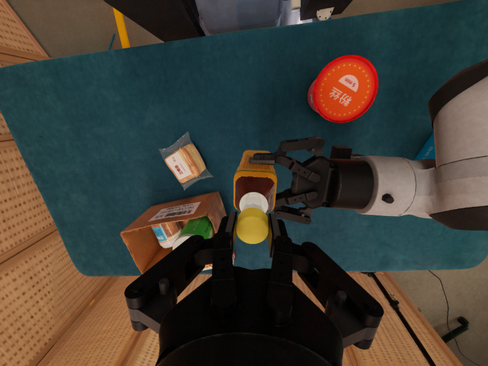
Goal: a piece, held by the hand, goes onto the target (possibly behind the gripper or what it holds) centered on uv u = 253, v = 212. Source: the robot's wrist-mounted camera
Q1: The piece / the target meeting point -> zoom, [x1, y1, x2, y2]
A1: [210, 170, 310, 270]
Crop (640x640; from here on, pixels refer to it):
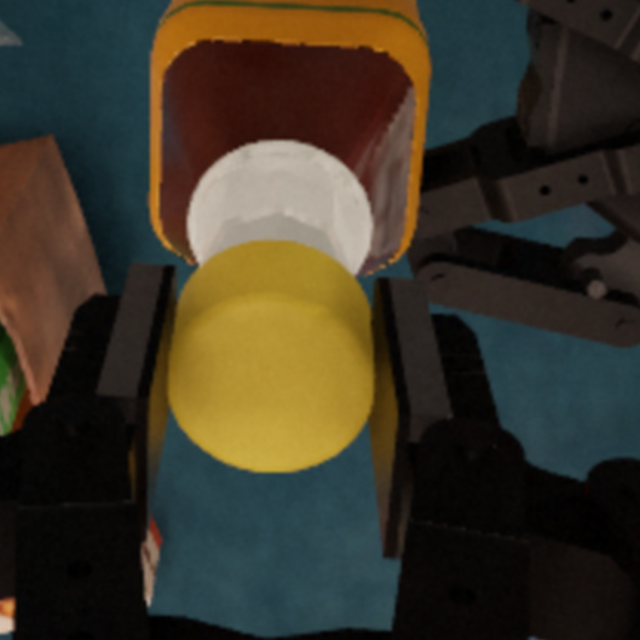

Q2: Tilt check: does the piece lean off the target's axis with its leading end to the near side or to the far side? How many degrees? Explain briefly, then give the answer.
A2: Leading end at (273, 326)
10 mm back along its center line: (271, 361)
If it were straight, that would be at (271, 361)
The difference has a component of 0.2 px to the far side
At about 5.72 px/mm, that's 0.2 / 5.72 = 0.0 mm
Its rear end leans asin(0.0 / 10) = 0° that way
Answer: 0°

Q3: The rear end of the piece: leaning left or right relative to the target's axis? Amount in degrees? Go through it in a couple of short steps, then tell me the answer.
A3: Leading end at (273, 326)
10 mm back along its center line: (271, 361)
If it were straight, that would be at (271, 361)
The difference has a component of 0.1 px right
At about 6.7 px/mm, that's 0.1 / 6.7 = 0.0 mm
Its rear end leans asin(0.0 / 10) = 0° that way
Answer: 0°

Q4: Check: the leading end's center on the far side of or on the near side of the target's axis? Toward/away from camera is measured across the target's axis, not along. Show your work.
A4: Leading end at (273, 326), target at (276, 273)
Gap along the axis ≈ 13.2 mm
Pushed straight on, it lands at (276, 284)
Its miss has a component of 10.8 px to the far side
Scale that way ≈ 5.29 px/mm
Offset = 10.8 / 5.29 = 2.0 mm
Answer: Far side

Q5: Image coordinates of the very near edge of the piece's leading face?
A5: (278, 238)

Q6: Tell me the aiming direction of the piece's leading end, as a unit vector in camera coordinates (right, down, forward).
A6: [0.07, -0.35, 0.93]
